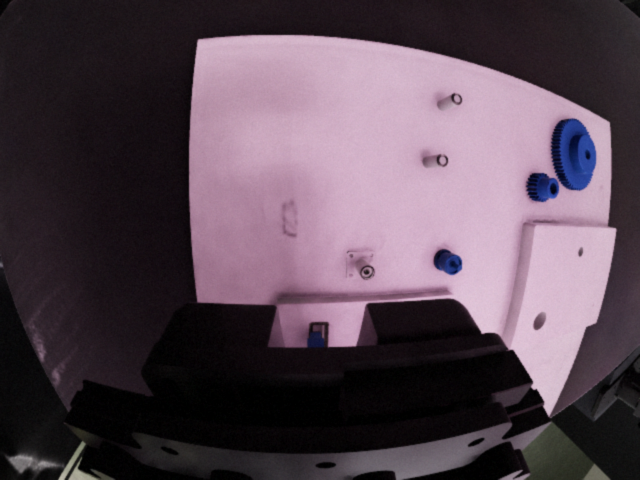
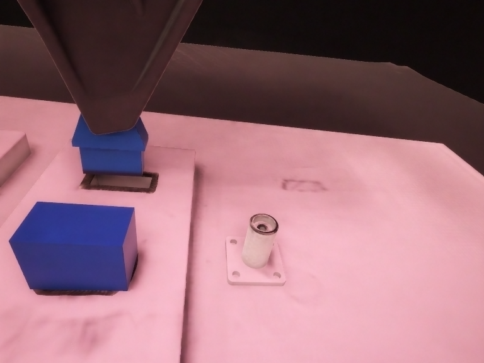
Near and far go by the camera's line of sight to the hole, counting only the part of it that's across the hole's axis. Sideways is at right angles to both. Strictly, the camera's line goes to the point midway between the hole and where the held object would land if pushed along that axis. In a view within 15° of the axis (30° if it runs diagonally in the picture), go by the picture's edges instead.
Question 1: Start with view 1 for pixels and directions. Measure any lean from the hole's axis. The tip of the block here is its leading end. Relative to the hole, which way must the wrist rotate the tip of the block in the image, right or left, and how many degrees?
Left, 5 degrees

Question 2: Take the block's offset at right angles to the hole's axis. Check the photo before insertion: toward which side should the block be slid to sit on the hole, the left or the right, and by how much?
The right, 2 mm

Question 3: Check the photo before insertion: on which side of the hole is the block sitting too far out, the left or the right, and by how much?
The left, 2 mm

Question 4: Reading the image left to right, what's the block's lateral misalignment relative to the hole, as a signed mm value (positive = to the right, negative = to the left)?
-2 mm

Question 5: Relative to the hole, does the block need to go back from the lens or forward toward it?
Forward toward the lens, 2 mm.

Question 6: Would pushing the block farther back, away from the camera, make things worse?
Yes

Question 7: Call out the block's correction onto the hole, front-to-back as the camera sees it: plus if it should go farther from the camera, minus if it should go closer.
-2 mm
